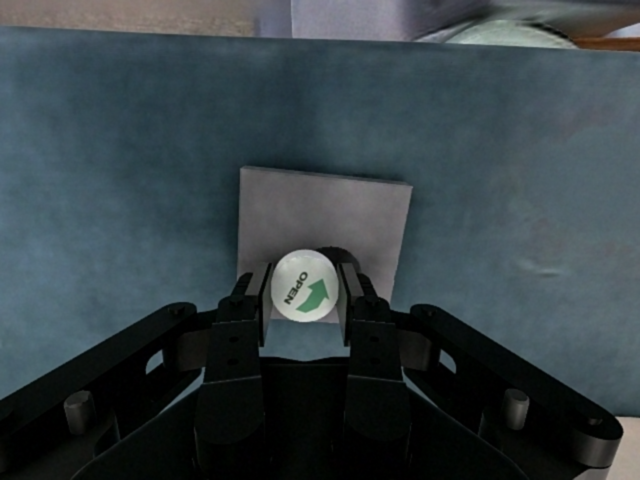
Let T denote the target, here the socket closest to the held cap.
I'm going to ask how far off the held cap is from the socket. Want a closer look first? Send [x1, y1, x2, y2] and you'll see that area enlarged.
[200, 160, 410, 370]
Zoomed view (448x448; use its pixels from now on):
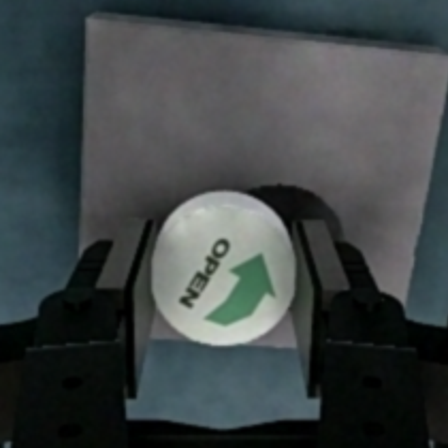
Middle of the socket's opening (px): (276, 249)
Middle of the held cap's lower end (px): (223, 258)
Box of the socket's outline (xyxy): [207, 184, 345, 310]
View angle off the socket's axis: 25 deg
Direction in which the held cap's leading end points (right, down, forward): [-0.04, -0.18, 0.98]
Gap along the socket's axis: 4 mm
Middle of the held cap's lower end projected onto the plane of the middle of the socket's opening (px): (223, 251)
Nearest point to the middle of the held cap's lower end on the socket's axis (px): (277, 256)
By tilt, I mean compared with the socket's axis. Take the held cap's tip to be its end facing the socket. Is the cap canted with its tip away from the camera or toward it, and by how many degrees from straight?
Tip away from the camera, 8°
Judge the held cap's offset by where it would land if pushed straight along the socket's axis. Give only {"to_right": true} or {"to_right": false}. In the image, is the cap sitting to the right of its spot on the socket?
{"to_right": false}
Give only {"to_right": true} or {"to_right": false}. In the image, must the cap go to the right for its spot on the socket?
{"to_right": true}
